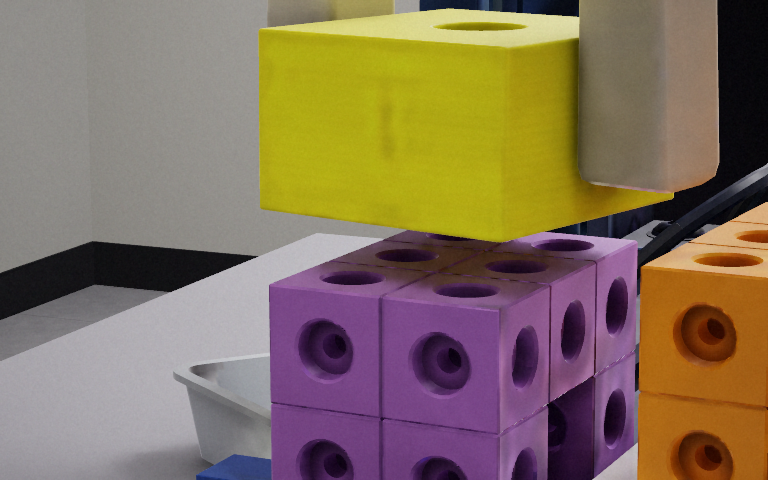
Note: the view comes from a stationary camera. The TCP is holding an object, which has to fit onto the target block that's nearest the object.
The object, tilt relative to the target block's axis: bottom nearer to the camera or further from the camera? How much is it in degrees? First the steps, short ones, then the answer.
Bottom at (470, 204)
30 mm back along its center line: (471, 25)
If it were straight, that would be at (470, 26)
The difference has a component of 0.3 px further from the camera
At about 0.63 px/mm, that's 0.3 / 0.63 = 0.5 mm
Its rear end leans asin(0.5 / 30) = 1° that way, so its bottom points nearer to the camera
Final answer: 1° nearer
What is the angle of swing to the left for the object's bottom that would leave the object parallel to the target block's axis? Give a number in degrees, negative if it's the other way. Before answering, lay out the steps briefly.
Bottom at (470, 204)
30 mm back along its center line: (471, 25)
If it were straight, that would be at (470, 26)
The difference has a component of 1.4 px to the right
At about 6.04 px/mm, that's 1.4 / 6.04 = 0.2 mm
Its rear end leans asin(0.2 / 30) = 0° that way
Final answer: 0
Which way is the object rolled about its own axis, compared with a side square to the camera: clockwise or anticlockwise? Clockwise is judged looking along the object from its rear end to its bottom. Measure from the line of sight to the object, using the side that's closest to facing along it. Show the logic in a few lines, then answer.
Across its bottom, its midline runs from (356, 189) to (593, 220)
Square to the camera, that would run from (324, 202) to (616, 205)
So it's rolled about 36° clockwise
Final answer: clockwise
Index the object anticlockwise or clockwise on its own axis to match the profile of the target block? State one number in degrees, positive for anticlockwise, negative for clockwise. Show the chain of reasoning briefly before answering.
Across its bottom, its midline runs from (356, 189) to (593, 220)
Matched to the target block, that would run from (341, 193) to (606, 216)
So it's rolled about 11° clockwise
Final answer: 11
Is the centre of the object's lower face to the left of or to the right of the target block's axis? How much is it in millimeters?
1.4 mm right
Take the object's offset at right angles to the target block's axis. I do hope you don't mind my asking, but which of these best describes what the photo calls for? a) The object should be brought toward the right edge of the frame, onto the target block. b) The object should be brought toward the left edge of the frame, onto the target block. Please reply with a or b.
b
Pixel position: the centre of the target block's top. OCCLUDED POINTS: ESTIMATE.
(461, 260)
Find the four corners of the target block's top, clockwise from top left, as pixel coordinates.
(265, 283), (428, 220), (640, 239), (501, 309)
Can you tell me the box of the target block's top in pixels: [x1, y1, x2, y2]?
[265, 220, 640, 309]
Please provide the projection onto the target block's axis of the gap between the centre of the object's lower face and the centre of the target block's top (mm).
9.3
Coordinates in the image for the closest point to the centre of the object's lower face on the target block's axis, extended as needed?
(461, 206)
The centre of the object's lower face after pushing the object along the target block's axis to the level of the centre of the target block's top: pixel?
(469, 258)
